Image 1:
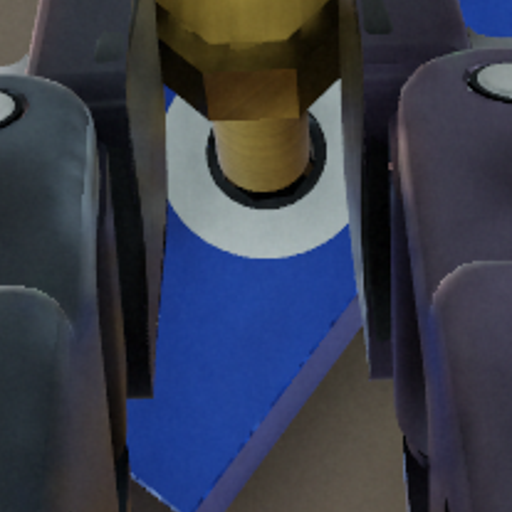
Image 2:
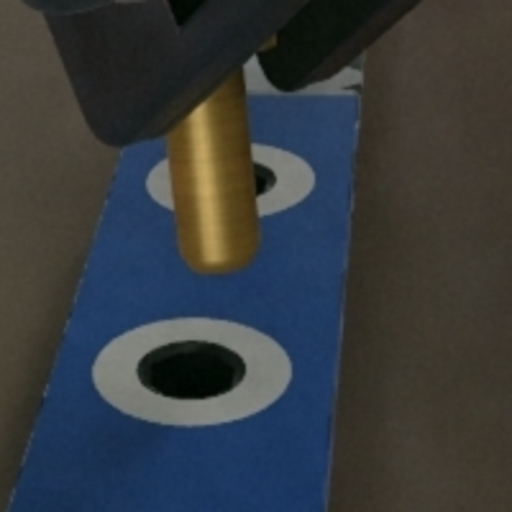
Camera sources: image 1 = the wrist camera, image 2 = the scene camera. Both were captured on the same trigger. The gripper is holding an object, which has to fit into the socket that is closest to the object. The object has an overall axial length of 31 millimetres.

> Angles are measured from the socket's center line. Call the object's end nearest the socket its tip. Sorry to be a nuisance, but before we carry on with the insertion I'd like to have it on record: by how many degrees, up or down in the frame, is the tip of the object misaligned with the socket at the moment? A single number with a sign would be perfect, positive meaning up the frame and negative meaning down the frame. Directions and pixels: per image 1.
-12°

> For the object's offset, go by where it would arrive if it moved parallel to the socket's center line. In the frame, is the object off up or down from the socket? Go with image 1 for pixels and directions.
down
